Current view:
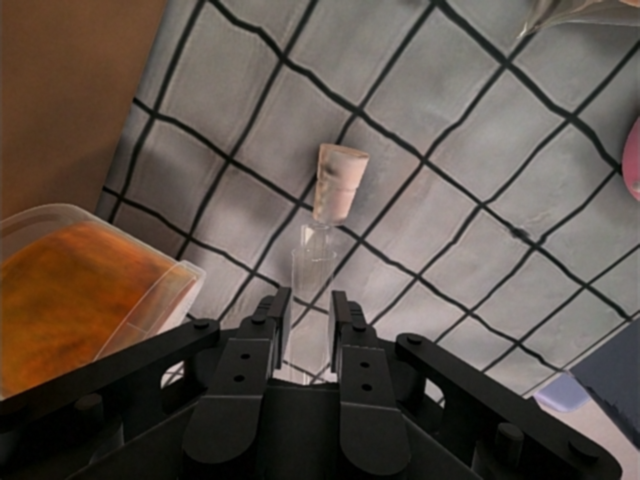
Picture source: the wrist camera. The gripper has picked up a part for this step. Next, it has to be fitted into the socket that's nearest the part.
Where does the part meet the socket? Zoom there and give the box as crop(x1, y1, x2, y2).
crop(240, 190, 380, 330)
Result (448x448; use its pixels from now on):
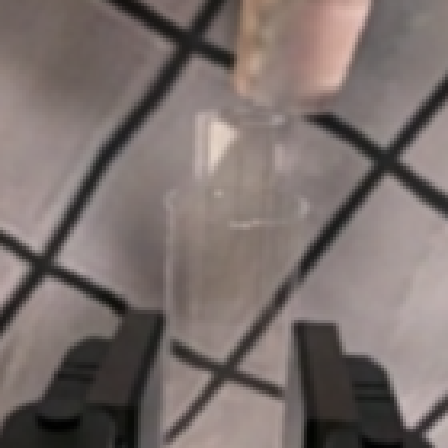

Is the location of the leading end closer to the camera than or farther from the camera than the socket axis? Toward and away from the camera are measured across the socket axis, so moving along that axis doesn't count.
closer

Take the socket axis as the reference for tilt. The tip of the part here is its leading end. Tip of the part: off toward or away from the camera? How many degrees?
Away, 11°

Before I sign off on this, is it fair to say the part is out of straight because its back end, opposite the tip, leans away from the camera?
No

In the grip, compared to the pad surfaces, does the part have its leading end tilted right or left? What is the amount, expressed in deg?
left, 1 degree

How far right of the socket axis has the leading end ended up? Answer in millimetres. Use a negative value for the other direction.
-5

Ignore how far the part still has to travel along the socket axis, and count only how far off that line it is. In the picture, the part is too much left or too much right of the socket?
Too much left
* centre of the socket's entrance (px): (282, 94)
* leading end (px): (242, 117)
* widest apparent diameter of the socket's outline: 92 px
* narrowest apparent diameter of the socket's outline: 30 px
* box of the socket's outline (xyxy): [237, 77, 327, 113]
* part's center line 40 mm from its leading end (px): (226, 378)
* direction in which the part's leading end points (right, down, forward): [0.06, -0.98, -0.21]
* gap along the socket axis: 4 mm
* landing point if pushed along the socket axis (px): (247, 93)
